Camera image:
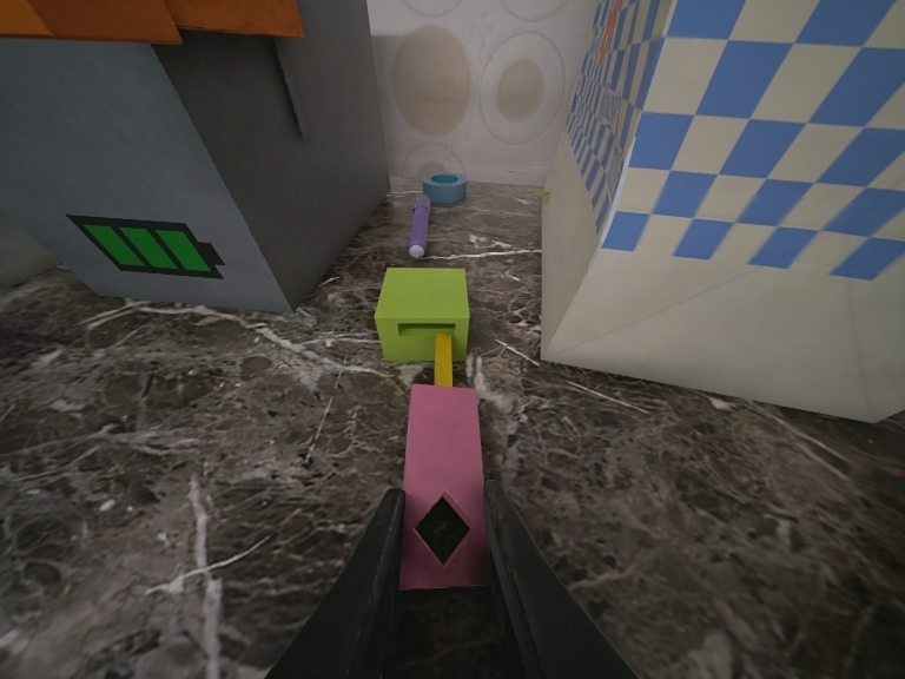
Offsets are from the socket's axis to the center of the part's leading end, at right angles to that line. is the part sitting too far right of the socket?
yes
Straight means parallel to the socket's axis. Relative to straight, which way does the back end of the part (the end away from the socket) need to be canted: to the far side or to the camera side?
Camera side
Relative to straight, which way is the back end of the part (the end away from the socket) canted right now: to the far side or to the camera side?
Far side
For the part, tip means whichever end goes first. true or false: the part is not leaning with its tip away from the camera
true
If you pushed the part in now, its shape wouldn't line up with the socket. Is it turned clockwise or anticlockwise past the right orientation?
It's turned clockwise past it.
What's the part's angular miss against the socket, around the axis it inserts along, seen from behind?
11 degrees clockwise
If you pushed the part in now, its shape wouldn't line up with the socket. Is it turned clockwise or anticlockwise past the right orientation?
It's turned clockwise past it.
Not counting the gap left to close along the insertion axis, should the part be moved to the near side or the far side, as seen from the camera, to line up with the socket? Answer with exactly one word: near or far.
near
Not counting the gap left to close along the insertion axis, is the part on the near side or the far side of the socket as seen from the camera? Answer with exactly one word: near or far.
far
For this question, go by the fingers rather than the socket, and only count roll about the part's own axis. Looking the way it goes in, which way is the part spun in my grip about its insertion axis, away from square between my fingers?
Clockwise
